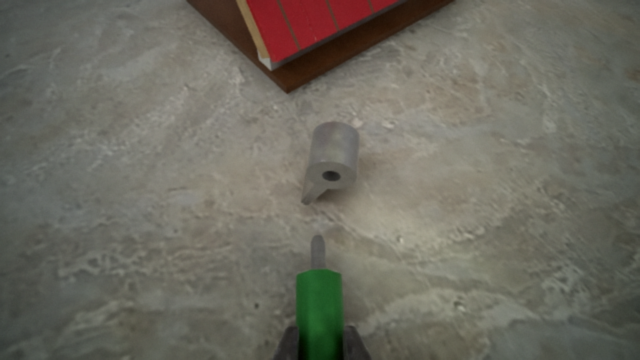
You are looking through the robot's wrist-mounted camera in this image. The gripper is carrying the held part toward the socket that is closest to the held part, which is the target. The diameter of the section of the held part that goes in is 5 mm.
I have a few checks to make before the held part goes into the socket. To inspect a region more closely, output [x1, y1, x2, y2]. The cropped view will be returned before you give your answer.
[180, 140, 380, 340]
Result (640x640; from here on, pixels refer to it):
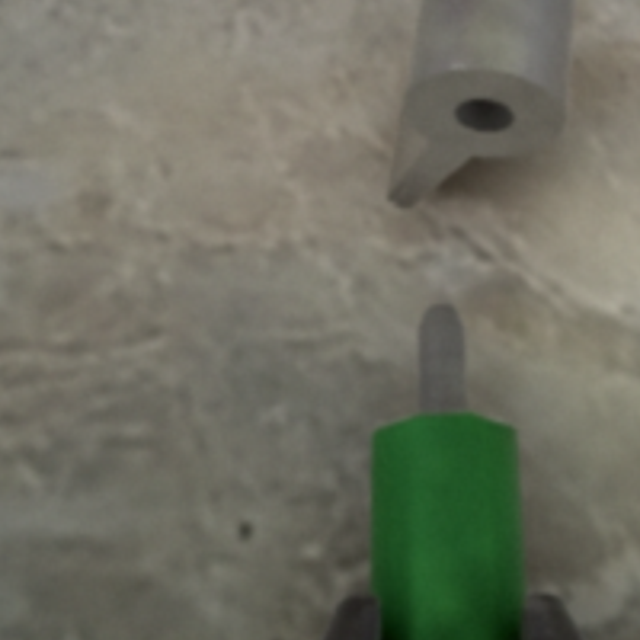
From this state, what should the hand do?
Swing the held part's rear end 8° to the left, pivoting on its leading end. Shift the held part 2 mm to the right. Then guide it straight in.
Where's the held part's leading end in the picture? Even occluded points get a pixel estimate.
(440,308)
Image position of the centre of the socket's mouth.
(484,115)
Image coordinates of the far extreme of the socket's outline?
(482,131)
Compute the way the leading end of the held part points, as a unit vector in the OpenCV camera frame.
[-0.03, -0.85, 0.53]
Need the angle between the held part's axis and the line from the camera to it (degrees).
67°
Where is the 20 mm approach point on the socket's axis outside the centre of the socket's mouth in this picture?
(465,271)
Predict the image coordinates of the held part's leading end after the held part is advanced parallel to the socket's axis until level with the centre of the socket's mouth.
(466,115)
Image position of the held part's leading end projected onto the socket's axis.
(461,309)
